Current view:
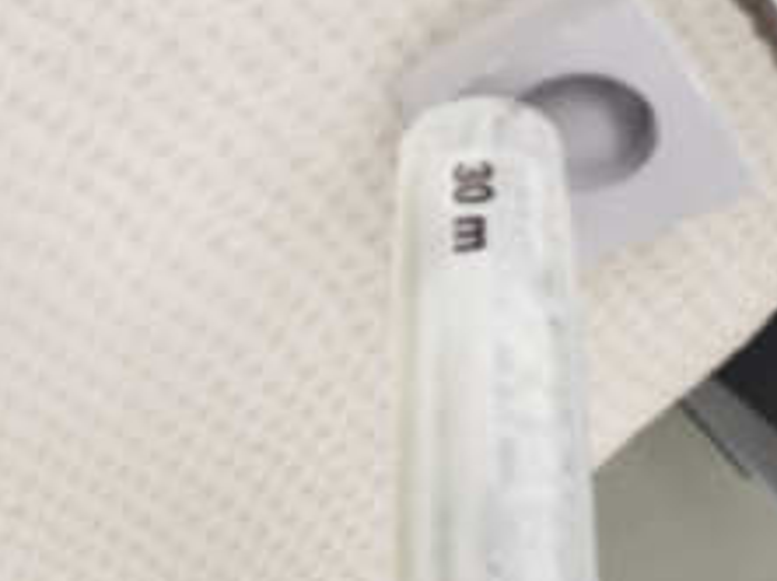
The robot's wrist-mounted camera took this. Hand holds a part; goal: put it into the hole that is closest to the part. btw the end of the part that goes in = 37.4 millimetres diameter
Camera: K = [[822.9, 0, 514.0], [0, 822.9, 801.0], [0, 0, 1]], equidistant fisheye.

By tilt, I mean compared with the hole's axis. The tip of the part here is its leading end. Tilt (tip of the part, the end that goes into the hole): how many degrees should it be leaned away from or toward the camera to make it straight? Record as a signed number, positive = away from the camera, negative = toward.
11.8°
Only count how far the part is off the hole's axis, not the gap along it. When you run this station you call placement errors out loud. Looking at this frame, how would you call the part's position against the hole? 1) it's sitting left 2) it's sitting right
1
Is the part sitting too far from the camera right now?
No
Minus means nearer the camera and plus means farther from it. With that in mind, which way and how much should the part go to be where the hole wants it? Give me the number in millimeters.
+6.2 mm
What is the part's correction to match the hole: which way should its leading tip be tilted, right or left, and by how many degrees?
Left, 2.3 degrees
